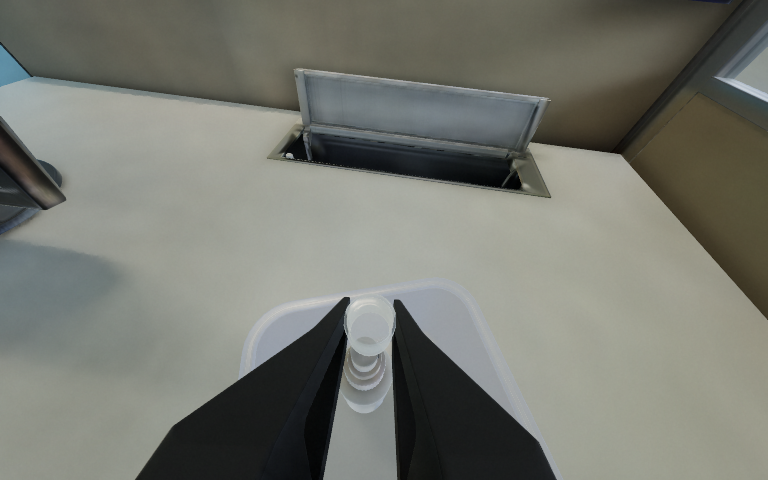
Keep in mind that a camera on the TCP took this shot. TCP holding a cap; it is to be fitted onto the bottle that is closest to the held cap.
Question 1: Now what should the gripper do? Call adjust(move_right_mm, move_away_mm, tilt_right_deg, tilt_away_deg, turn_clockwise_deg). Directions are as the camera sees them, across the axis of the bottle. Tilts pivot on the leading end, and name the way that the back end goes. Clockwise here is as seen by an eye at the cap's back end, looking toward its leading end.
adjust(-2.5, -7.8, 1, 7, 0)
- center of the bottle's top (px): (364,350)
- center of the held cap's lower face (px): (370,332)
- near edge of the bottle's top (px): (364,366)
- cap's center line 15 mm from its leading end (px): (370,325)
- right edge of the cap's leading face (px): (391,331)
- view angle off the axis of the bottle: 14.3 degrees
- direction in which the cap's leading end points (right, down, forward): [-0.05, 0.54, 0.84]

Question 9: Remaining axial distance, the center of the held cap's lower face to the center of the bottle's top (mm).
Hard to tell when looking along the axis: probably 0 to 6 mm. A look from the side would help.
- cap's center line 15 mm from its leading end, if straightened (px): (370,321)
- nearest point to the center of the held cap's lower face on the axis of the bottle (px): (364,349)
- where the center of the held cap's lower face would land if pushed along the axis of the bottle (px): (370,333)
